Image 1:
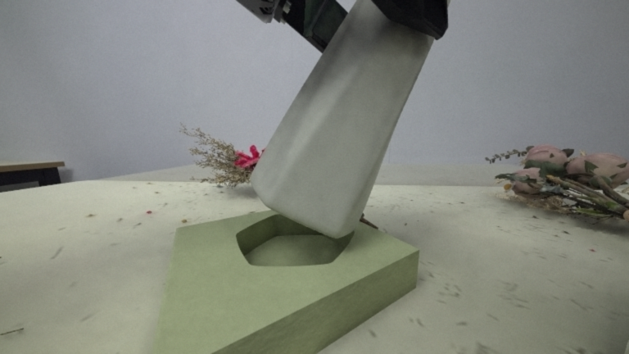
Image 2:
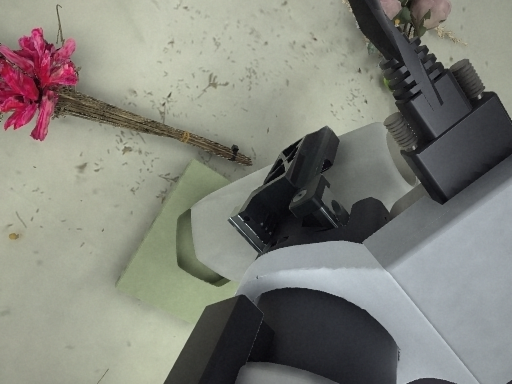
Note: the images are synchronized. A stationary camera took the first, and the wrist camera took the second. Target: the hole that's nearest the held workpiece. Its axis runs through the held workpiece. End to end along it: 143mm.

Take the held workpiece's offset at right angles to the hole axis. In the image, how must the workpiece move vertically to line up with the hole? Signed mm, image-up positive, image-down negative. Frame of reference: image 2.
-4.8 mm

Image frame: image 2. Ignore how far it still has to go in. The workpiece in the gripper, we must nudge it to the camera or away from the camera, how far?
To the camera, 2.4 mm.

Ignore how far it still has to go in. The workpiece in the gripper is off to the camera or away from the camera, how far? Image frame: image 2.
Away from the camera, 2.4 mm.

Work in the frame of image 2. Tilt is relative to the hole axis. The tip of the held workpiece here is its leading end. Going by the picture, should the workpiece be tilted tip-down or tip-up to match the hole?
tip-up

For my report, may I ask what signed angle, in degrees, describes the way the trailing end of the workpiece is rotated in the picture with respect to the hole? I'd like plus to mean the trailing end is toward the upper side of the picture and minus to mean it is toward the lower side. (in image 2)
+16.9°

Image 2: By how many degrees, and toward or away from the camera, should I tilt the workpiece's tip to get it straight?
21.3 degrees, away from the camera.
